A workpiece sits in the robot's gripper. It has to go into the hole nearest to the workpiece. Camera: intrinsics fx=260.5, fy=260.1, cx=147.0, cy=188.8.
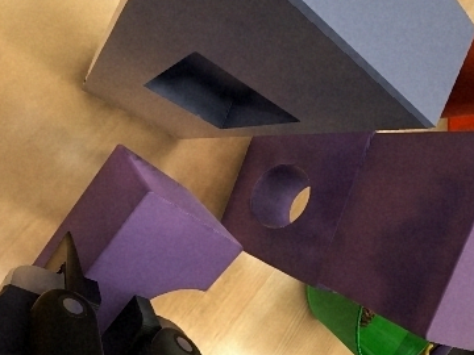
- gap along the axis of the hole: 31.4 mm
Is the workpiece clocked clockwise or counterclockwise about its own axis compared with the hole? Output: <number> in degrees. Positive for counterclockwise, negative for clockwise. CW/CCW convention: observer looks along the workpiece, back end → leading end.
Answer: -6
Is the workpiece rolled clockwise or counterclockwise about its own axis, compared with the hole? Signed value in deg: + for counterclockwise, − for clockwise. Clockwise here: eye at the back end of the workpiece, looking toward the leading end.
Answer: -6
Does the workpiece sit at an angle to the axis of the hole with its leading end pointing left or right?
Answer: right
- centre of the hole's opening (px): (211, 101)
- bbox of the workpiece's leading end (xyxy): [118, 141, 247, 247]
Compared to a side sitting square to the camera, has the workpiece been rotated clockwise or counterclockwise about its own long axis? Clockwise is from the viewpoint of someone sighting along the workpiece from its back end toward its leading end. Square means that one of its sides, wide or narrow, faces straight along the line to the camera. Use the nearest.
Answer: clockwise
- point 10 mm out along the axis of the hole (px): (200, 129)
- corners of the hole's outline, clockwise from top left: (142, 85), (195, 50), (301, 121), (220, 129)
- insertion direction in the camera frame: [0.37, -0.93, -0.02]
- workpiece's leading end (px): (177, 190)
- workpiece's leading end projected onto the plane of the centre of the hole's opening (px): (214, 98)
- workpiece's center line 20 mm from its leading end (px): (140, 236)
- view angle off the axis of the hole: 69 deg
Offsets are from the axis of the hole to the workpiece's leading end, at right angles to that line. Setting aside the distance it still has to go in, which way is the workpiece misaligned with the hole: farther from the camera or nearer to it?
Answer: Nearer
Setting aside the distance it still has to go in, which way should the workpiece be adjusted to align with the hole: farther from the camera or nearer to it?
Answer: Farther
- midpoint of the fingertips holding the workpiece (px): (84, 267)
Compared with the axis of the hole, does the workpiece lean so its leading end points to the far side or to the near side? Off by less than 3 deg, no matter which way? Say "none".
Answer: near side
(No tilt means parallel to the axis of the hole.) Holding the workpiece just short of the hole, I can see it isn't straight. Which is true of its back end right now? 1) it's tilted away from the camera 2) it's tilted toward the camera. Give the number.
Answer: 1
